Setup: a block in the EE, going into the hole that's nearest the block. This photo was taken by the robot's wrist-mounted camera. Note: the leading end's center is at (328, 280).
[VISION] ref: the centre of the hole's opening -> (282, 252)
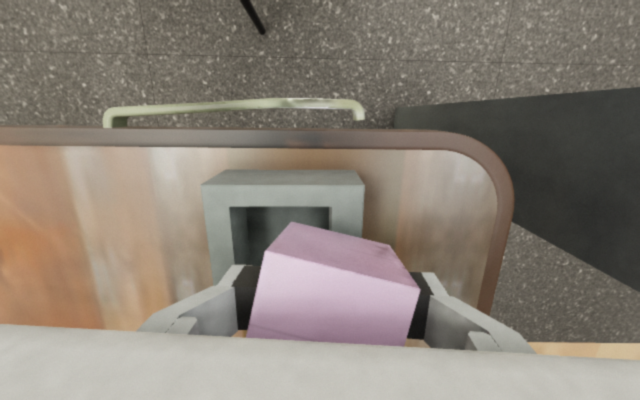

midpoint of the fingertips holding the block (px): (330, 282)
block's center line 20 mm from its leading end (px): (327, 299)
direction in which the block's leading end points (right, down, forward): [0.06, -0.10, 0.99]
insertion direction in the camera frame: [-0.01, -0.30, 0.95]
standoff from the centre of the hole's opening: 9.8 mm
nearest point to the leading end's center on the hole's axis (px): (279, 262)
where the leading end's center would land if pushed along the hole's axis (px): (327, 269)
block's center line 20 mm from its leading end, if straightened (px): (330, 308)

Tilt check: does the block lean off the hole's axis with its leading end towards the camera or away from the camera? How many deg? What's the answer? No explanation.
11.2° away

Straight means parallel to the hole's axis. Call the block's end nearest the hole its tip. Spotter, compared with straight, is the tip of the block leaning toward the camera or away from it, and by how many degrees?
Away from the camera, 11.2°

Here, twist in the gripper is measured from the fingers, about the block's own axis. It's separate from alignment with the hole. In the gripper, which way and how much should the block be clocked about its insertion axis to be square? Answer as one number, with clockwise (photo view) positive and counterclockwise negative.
-11.9°

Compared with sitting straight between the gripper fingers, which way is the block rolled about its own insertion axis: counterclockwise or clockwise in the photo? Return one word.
clockwise

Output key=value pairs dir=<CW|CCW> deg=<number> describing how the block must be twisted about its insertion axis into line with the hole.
dir=CCW deg=12.6

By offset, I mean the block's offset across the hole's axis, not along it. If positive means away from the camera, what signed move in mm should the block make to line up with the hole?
-7.9 mm

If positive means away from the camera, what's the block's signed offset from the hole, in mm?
+7.9 mm

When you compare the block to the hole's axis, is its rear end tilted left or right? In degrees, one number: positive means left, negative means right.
4.6

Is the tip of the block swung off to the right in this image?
Yes.
